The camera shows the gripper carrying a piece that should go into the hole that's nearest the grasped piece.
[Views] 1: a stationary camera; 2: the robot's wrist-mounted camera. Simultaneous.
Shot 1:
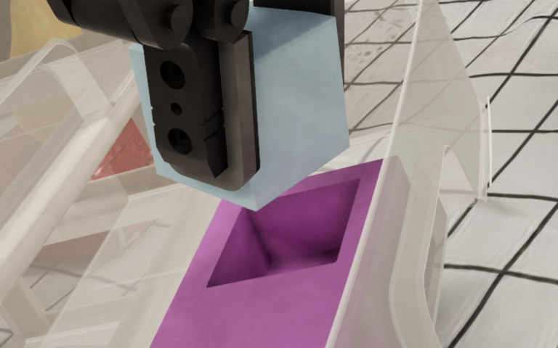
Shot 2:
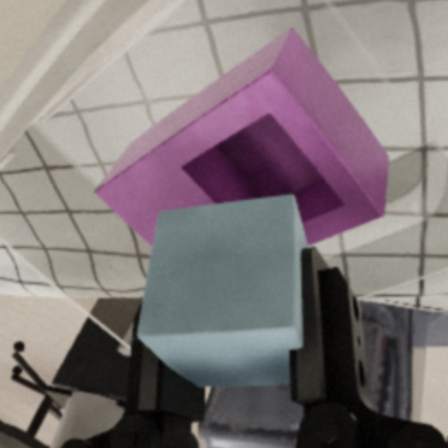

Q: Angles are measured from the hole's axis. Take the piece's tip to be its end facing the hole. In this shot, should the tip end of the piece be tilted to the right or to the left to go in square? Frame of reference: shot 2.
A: It should be tilted to the right.
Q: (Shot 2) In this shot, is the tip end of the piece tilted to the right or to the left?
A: It's tilted to the left.
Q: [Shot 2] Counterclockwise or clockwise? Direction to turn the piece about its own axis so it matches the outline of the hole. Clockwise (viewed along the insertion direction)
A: Counterclockwise
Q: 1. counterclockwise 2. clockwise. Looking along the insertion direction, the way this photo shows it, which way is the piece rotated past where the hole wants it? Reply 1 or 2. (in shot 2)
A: 2
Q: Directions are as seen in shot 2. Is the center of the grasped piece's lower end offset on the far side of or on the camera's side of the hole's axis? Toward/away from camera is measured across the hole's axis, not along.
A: Far side
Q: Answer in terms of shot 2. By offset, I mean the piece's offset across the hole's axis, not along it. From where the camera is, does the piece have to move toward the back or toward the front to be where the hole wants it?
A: front
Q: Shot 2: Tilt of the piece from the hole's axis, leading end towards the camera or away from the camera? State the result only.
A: Towards
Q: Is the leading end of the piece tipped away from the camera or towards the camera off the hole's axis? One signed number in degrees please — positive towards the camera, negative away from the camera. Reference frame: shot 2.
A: 7
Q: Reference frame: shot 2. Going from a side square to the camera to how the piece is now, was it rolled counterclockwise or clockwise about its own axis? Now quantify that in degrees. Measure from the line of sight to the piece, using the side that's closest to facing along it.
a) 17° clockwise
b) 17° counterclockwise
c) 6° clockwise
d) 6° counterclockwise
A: b
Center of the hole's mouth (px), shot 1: [285, 231]
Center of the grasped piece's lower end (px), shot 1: [253, 161]
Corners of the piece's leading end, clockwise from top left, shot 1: [156, 175], [251, 117], [351, 147], [256, 213]
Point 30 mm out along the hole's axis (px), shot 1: [237, 137]
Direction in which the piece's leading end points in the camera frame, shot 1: [0.13, 0.86, 0.49]
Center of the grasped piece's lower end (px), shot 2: [241, 241]
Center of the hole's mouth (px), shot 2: [261, 185]
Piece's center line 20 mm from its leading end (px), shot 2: [237, 307]
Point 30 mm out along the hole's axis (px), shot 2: [233, 255]
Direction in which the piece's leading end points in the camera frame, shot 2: [0.07, -0.82, 0.57]
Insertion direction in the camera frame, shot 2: [0.29, -0.69, 0.67]
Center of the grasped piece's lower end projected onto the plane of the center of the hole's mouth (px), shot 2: [261, 189]
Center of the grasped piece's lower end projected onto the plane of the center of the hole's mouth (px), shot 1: [289, 232]
